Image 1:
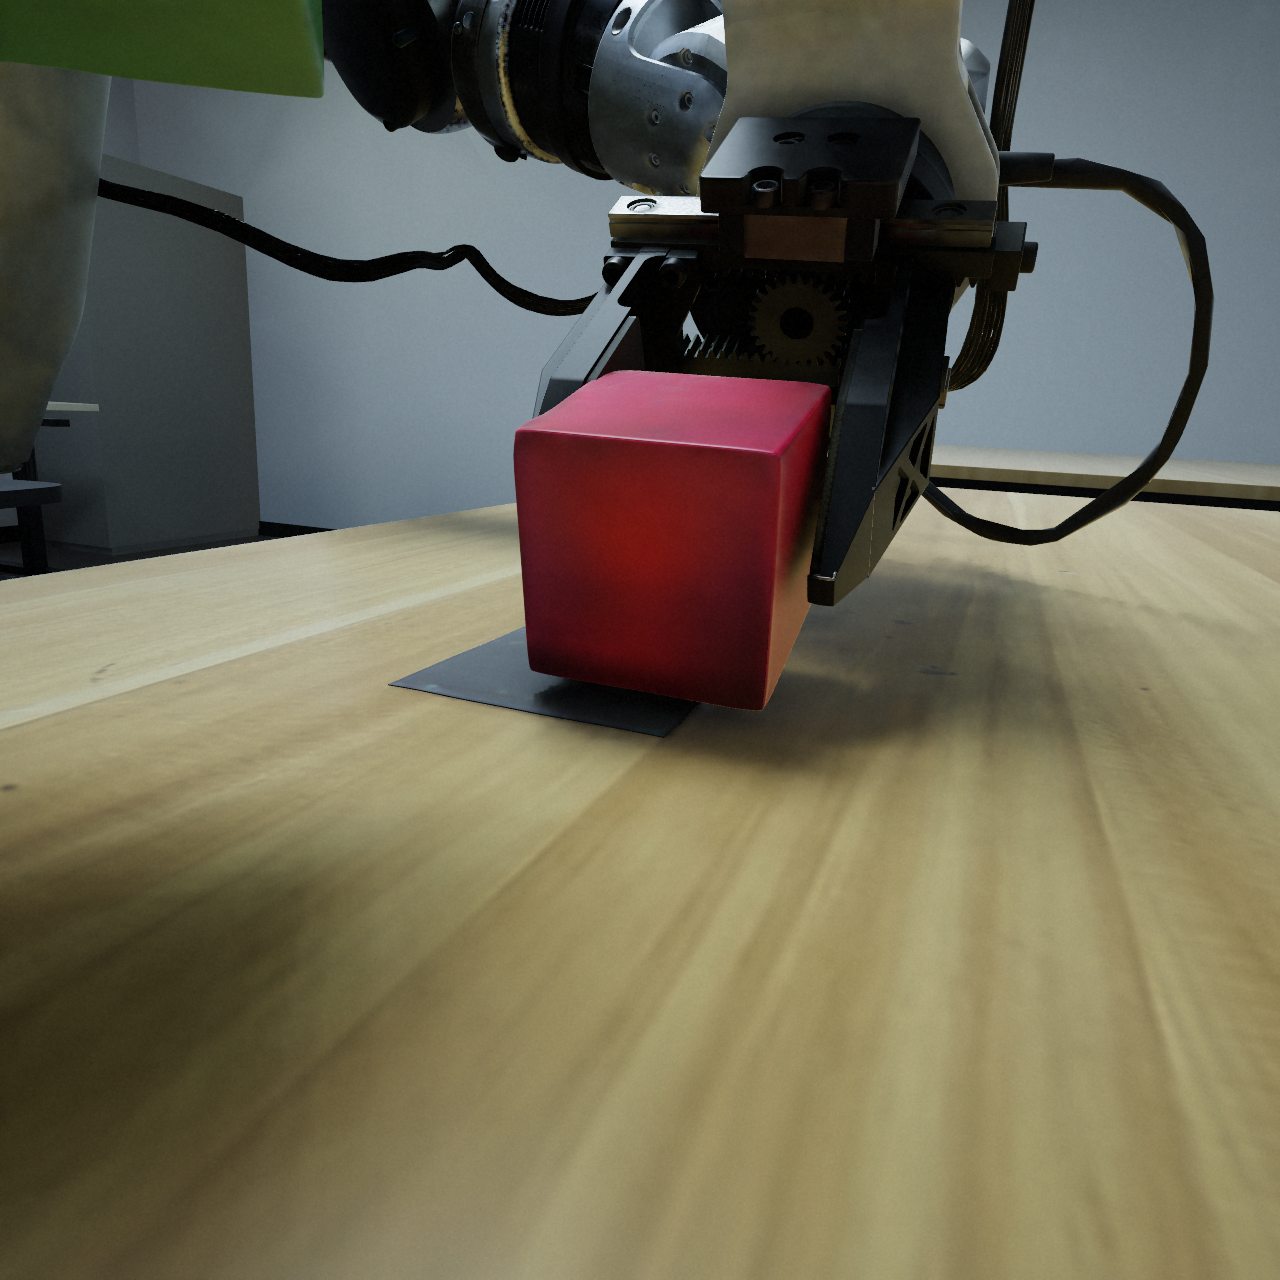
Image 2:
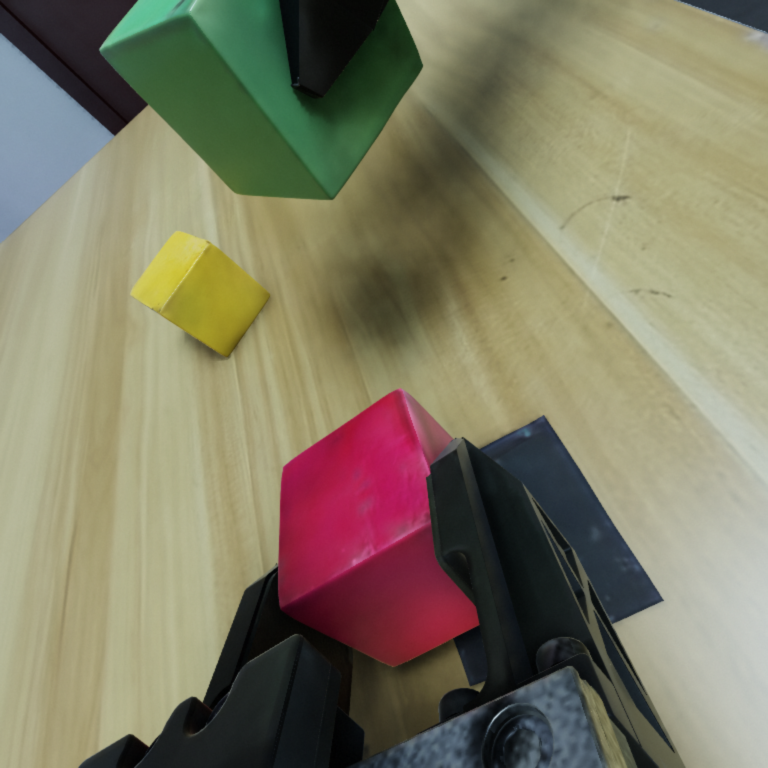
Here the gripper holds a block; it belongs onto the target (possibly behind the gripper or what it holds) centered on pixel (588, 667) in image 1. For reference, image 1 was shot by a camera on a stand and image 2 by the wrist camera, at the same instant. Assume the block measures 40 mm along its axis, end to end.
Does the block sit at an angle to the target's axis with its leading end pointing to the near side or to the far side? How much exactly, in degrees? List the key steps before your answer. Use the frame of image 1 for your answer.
If it were straight, the block would be seen about 76° from end-on
It's seen about 61° from end-on
Its rear end leans 76 - 61 = 15° to the near side, so its leading end points to the far side
=> 15° to the far side
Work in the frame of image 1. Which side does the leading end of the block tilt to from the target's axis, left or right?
Right
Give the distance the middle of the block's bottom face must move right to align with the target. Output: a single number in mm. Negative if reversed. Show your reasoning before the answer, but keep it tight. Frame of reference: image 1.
Leading end at (679, 635), target at (588, 667)
Gap along the axis ≈ 8.2 mm
Pushed straight on, it lands at (676, 680)
Its miss has a component of 88.7 px right
Scale that way ≈ 5.61 px/mm
Offset = 88.7 / 5.61 = 15.8 mm
=> -15.8
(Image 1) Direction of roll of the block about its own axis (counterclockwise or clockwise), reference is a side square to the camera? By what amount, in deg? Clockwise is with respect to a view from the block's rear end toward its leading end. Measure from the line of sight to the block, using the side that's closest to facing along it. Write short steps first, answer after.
Across its leading end, its midline runs from (575, 618) to (792, 653)
Square to the camera, that would run from (566, 634) to (793, 635)
So it's rolled about 18° clockwise
=> 18° clockwise
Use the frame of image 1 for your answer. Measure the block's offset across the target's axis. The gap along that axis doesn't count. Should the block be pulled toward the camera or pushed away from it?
pushed
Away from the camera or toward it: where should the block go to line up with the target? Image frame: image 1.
Away from it
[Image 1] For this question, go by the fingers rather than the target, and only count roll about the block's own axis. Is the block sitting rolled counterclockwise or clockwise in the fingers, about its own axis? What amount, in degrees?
0°
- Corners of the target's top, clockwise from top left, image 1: (380, 686), (535, 620), (757, 651), (668, 737)
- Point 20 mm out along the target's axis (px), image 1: (592, 557)
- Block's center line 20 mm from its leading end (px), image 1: (679, 526)
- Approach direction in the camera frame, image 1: [-0.05, 0.97, 0.25]
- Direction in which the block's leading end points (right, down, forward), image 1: [0.02, 0.87, 0.49]
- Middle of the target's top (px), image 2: (509, 537)
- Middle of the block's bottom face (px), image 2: (443, 560)
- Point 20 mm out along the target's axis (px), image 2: (482, 519)
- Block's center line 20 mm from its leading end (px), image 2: (399, 526)
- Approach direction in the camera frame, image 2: [0.50, 0.44, 0.74]
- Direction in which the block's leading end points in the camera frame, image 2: [0.58, 0.60, 0.54]
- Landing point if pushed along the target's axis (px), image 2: (455, 565)
